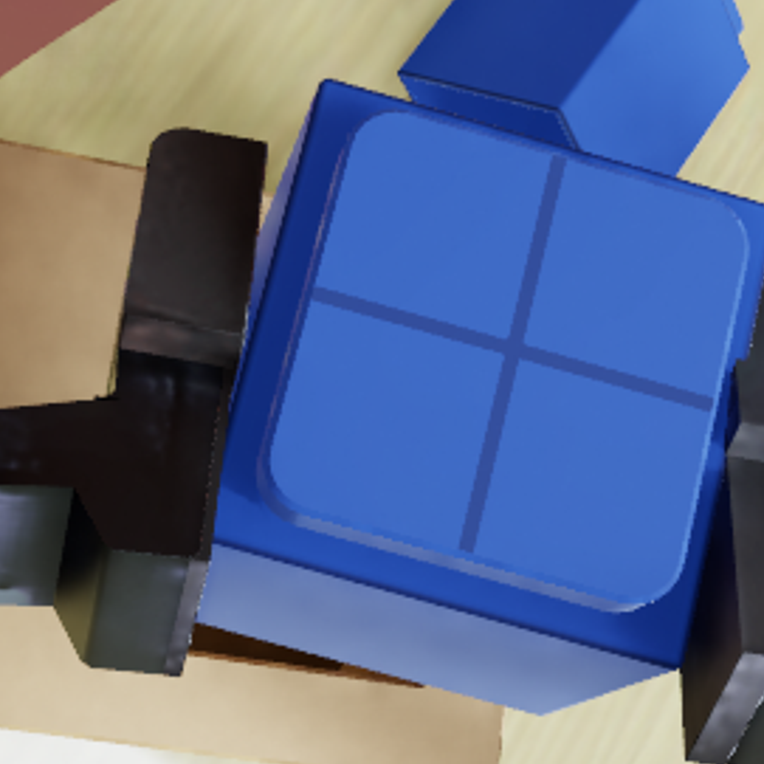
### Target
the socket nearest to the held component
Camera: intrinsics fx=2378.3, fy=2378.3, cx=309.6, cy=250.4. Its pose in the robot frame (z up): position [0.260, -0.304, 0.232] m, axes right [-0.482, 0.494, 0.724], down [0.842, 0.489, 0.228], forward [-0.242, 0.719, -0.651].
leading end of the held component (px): (400, 469)
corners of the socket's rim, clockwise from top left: (135, 272), (475, 335), (426, 689), (76, 639)
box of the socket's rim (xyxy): [76, 272, 475, 689]
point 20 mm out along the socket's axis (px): (348, 479)
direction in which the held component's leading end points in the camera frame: [-0.12, 0.26, 0.96]
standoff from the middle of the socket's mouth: 33.6 mm
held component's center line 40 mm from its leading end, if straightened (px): (609, 457)
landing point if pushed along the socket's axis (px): (281, 476)
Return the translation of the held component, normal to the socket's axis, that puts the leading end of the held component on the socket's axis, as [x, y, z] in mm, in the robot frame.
[0.5, 0.3, 0.2]
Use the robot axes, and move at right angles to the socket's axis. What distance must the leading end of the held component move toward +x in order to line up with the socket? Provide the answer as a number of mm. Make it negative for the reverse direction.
0.5
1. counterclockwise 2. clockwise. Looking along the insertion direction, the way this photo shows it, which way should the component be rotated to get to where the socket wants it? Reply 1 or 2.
1
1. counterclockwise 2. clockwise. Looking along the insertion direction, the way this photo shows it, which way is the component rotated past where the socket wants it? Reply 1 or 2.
2
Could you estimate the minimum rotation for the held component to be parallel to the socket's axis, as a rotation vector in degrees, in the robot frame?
[-13, 2, 2]
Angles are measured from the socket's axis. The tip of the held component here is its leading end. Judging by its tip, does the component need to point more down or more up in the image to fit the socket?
up
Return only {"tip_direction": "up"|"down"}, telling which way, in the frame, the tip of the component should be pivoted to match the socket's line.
{"tip_direction": "up"}
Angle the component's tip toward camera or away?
toward
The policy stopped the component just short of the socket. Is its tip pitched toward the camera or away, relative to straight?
Its tip is pitched away from the camera.
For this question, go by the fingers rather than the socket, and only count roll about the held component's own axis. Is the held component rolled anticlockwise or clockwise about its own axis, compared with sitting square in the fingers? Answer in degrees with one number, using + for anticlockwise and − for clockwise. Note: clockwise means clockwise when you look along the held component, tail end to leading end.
-6
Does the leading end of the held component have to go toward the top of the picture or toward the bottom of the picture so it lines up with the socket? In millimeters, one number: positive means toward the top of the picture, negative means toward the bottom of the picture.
-0.6
